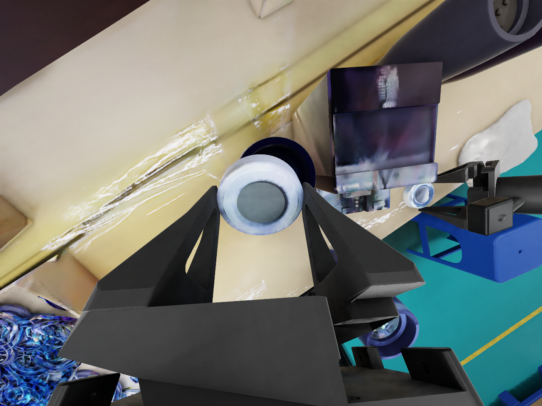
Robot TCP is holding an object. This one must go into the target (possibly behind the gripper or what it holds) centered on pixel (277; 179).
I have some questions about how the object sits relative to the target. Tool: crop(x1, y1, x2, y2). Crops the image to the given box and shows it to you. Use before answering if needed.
crop(160, 70, 360, 270)
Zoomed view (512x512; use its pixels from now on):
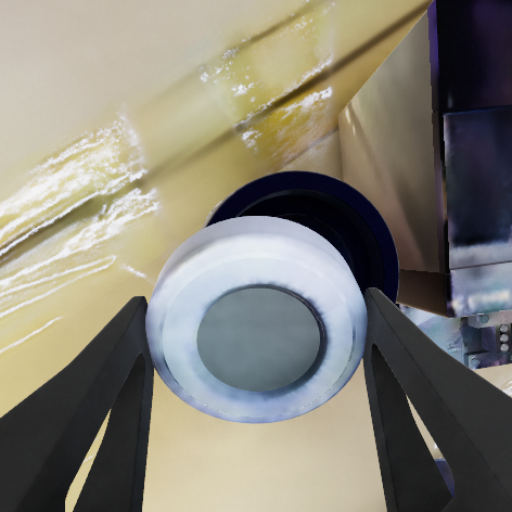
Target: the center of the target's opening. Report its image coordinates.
x=299, y=280
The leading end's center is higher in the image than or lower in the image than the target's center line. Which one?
Lower
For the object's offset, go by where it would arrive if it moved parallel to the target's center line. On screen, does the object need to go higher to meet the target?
Yes
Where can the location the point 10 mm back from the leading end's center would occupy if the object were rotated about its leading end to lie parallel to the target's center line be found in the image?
x=260, y=321
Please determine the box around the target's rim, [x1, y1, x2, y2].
[211, 189, 383, 365]
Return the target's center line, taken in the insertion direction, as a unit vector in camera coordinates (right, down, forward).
[-0.13, -0.19, 0.97]
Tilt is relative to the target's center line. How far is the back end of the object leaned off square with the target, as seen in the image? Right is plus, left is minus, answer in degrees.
-3°
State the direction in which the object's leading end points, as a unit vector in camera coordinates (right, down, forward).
[-0.07, -0.54, 0.84]
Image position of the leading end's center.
x=257, y=316
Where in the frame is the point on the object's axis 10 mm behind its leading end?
x=258, y=334
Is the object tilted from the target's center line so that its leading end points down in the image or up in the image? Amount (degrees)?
Up, 22°
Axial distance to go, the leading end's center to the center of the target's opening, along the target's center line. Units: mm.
Unclear when looking along the axis: probably 24 to 41 mm. A side view would settle it.
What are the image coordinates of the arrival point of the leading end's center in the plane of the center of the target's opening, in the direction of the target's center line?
x=251, y=306
